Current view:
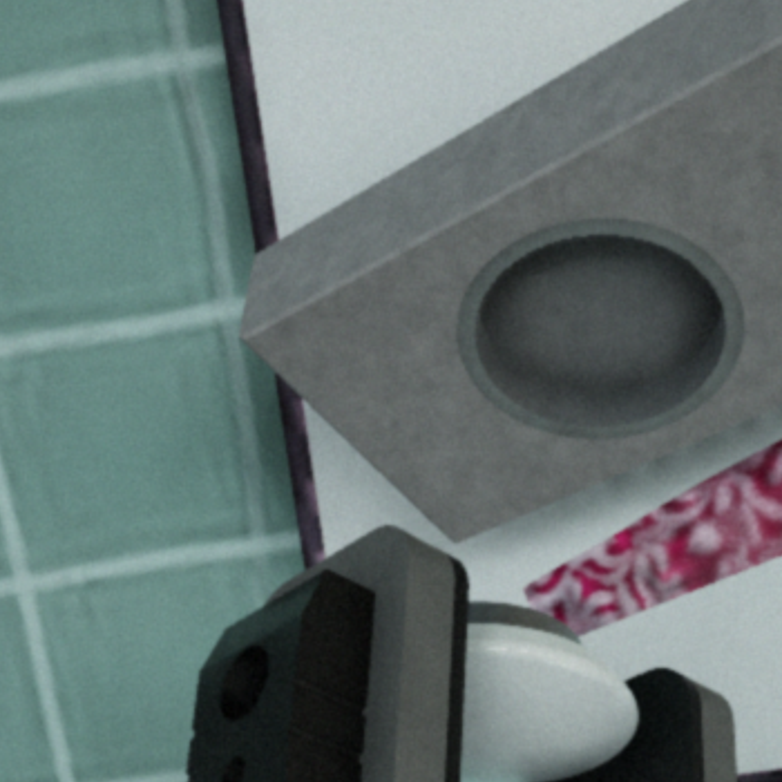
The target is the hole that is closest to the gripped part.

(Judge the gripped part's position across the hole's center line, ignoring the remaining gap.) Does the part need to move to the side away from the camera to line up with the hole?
Yes
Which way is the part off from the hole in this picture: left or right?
left
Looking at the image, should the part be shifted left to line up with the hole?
No
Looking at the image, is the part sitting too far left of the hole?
Yes
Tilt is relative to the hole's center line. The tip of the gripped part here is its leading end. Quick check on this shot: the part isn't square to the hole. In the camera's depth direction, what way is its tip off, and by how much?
Toward the camera, 8°
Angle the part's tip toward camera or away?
away
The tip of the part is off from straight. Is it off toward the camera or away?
toward
